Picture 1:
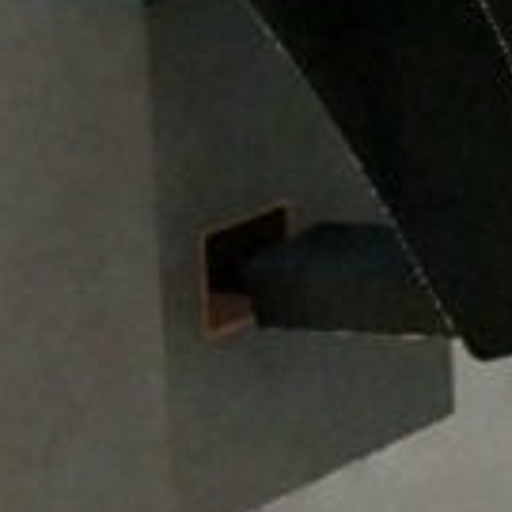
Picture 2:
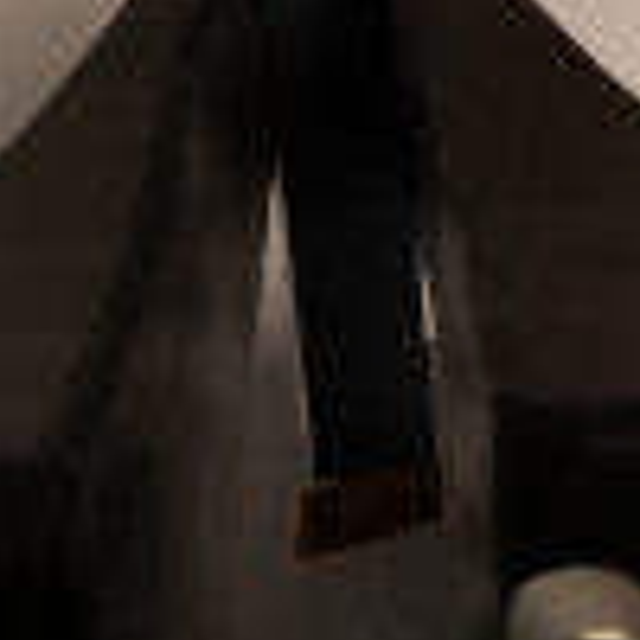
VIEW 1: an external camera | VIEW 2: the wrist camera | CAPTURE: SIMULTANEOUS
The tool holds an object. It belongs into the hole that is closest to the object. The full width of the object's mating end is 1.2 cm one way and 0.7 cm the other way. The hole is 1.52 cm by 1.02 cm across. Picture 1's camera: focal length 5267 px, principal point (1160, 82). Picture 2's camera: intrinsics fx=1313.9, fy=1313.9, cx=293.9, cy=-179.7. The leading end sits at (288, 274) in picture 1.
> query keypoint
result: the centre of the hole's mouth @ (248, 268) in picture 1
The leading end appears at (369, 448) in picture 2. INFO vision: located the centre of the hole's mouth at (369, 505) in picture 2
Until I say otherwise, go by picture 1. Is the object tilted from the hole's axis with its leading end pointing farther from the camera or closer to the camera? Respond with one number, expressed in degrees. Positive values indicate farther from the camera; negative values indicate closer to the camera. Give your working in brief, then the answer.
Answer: Leading end at (288, 274)
10 mm back along its center line: (355, 277)
If it were straight, that would be at (372, 283)
The difference has a component of 14.6 px closer to the camera
At about 5.21 px/mm, that's 14.6 / 5.21 = 2.8 mm
Its tail end leans asin(2.8 / 10) = 16° that way, so its leading end points farther from the camera
Final answer: 16

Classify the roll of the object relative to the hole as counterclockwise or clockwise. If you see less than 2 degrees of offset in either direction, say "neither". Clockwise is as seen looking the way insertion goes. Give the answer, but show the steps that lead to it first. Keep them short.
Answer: Across its leading end, its midline runs from (278, 243) to (297, 306)
Matched to the hole, that would run from (283, 241) to (292, 308)
So it's rolled about 11° counterclockwise
Final answer: counterclockwise

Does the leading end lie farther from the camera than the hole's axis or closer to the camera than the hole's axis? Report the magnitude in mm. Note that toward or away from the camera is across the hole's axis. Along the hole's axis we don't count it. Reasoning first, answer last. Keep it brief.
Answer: Picture 1: leading end at (288, 274), hole at (248, 268)
Picture 2: leading end at (369, 448), hole at (369, 505)
Let g be the gap along the axis, d the offset away from picture 1's camera, and s the offset downward in picture 1
s ≈ 0.3 mm
In picture 1 it looks 4.1 mm out along the axis: 0.84 g + 0.54 d = 4.1
In picture 2 it looks 2.0 mm across the axis (right is positive): -0.86 d + 0.51 s = 2.0
Solving: g = 6.3 mm, d = -2.1 mm
Final answer: closer, 2.1 mm

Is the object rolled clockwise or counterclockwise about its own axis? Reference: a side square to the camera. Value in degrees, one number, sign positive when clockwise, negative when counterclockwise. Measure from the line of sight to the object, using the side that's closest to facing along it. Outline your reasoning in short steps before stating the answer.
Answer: Across its leading end, its midline runs from (278, 243) to (297, 306)
Square to the camera, that would run from (289, 240) to (286, 309)
So it's rolled about 26° counterclockwise
Final answer: -26
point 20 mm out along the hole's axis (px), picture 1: (416, 284)
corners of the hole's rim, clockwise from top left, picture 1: (204, 236), (286, 204), (290, 298), (209, 333)
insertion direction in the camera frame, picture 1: [-0.92, -0.07, 0.39]
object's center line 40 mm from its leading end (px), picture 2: (332, 81)
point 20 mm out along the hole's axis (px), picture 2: (300, 330)
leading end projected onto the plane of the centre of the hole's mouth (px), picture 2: (390, 502)
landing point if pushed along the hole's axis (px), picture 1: (236, 269)

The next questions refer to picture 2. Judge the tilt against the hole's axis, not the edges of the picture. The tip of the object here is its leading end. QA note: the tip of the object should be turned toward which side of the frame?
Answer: Right
